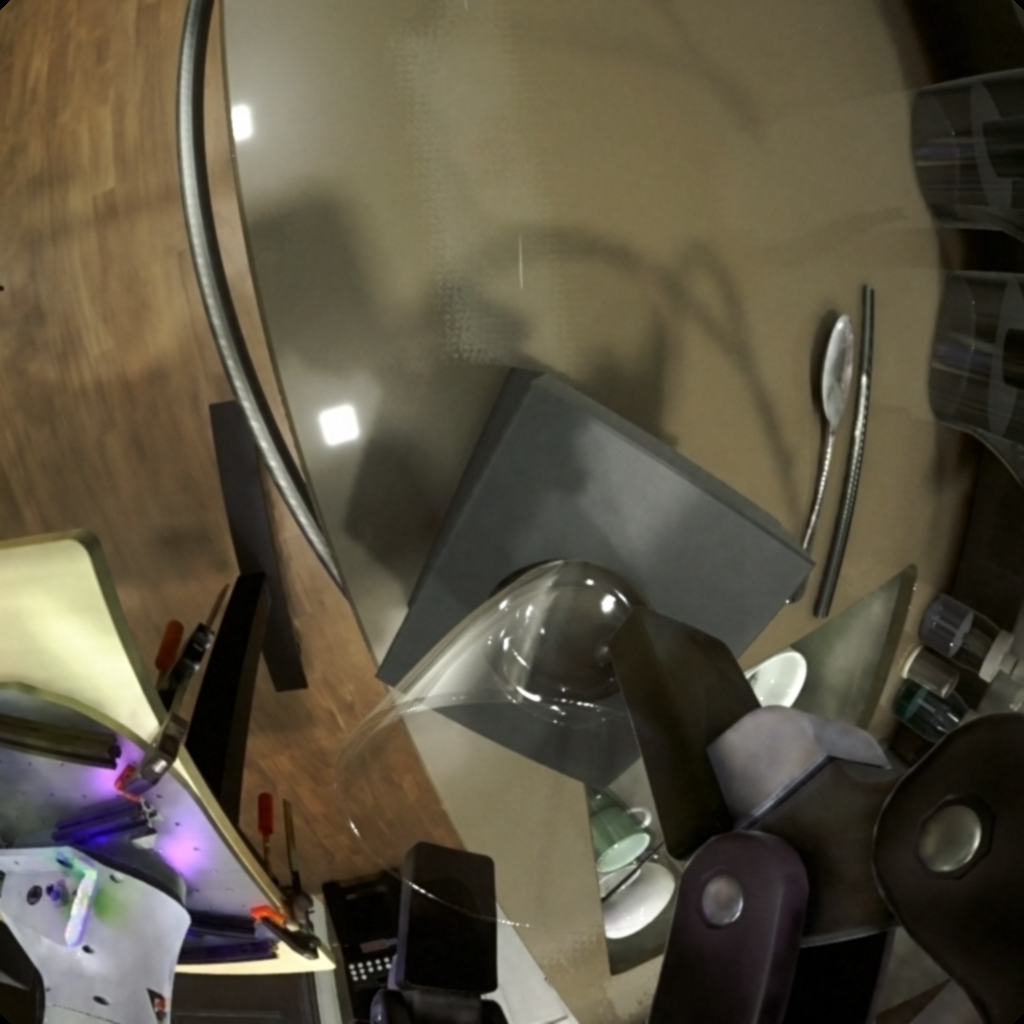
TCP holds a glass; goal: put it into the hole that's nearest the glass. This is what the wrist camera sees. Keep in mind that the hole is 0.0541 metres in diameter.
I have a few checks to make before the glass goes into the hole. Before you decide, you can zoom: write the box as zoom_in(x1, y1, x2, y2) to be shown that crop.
zoom_in(320, 410, 880, 970)
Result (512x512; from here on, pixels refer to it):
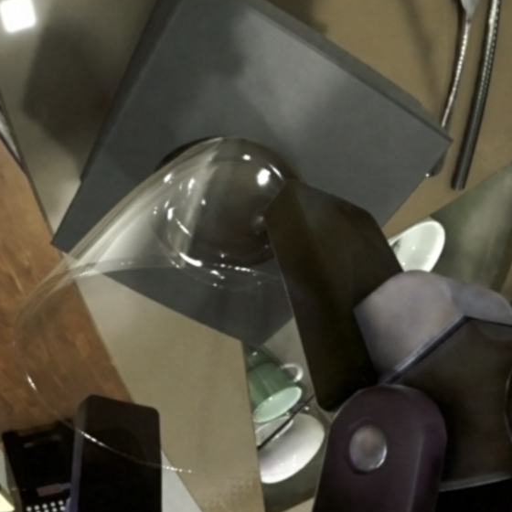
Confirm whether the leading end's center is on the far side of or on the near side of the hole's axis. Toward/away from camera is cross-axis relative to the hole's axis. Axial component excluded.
Near side
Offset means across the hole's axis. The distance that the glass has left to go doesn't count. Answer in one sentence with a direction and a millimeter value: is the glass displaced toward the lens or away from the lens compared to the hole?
It is displaced 6.6 mm toward the lens.
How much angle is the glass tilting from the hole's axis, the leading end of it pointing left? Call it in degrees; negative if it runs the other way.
-1
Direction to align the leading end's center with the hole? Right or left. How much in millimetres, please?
Left, 2.5 mm
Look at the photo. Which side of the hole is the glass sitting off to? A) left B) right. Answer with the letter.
B
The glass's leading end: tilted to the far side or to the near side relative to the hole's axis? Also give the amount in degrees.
0°
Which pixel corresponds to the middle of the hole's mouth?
[223, 209]
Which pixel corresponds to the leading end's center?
[232, 198]
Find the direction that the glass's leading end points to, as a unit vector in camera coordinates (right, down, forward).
[0.19, -0.33, 0.92]
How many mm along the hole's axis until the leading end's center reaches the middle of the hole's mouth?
2.5 mm
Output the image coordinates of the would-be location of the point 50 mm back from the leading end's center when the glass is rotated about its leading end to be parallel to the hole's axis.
[219, 311]
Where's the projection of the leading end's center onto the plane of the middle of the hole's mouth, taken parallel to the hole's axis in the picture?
[233, 194]
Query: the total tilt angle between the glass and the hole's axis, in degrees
1°
